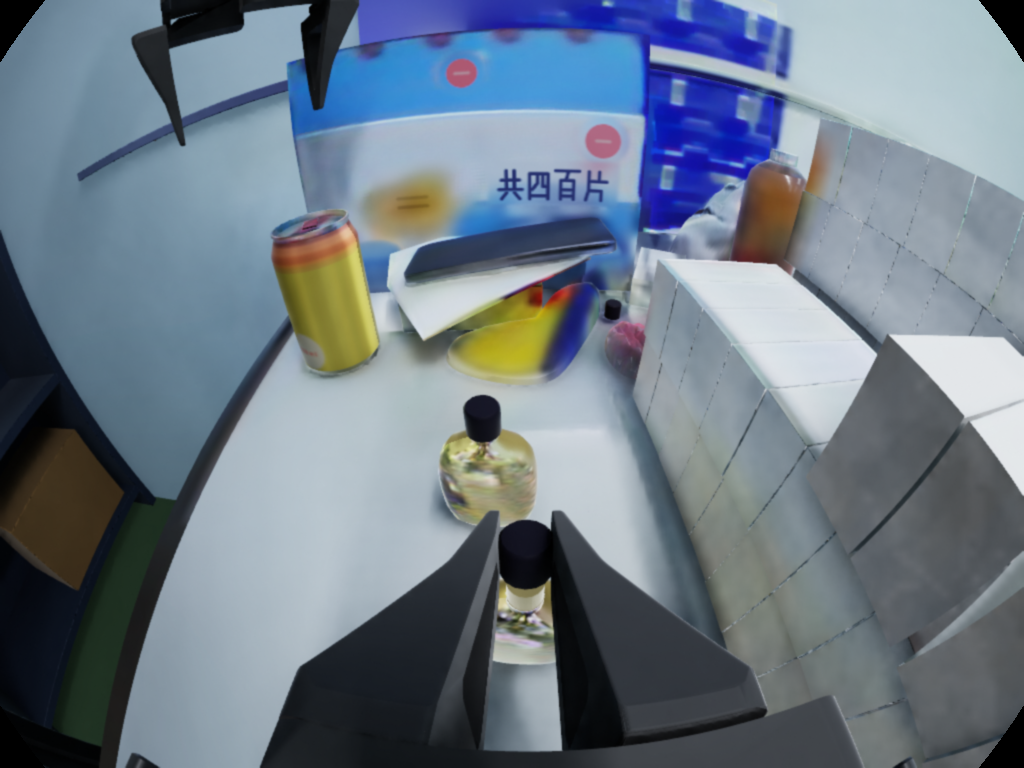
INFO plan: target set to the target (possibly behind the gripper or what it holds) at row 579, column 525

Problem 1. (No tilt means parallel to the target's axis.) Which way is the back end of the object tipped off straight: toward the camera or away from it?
The back end is tipped away from the camera.
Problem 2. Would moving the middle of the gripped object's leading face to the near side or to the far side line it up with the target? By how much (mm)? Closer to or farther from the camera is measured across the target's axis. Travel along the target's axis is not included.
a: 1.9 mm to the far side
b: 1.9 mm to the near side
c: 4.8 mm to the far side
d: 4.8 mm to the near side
b
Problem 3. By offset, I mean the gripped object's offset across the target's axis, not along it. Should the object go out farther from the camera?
No
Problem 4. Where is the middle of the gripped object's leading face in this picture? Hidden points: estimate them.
(525, 569)
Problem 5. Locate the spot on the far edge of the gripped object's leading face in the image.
(526, 549)
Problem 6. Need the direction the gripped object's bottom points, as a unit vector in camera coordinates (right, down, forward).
[0.01, 0.89, 0.45]
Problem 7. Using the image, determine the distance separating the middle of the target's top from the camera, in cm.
12.4 cm
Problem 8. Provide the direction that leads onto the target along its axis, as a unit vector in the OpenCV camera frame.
[0.02, 0.77, 0.64]
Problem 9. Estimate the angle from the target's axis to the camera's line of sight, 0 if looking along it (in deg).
23°
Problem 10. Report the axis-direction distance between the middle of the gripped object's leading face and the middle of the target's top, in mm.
3.2 mm
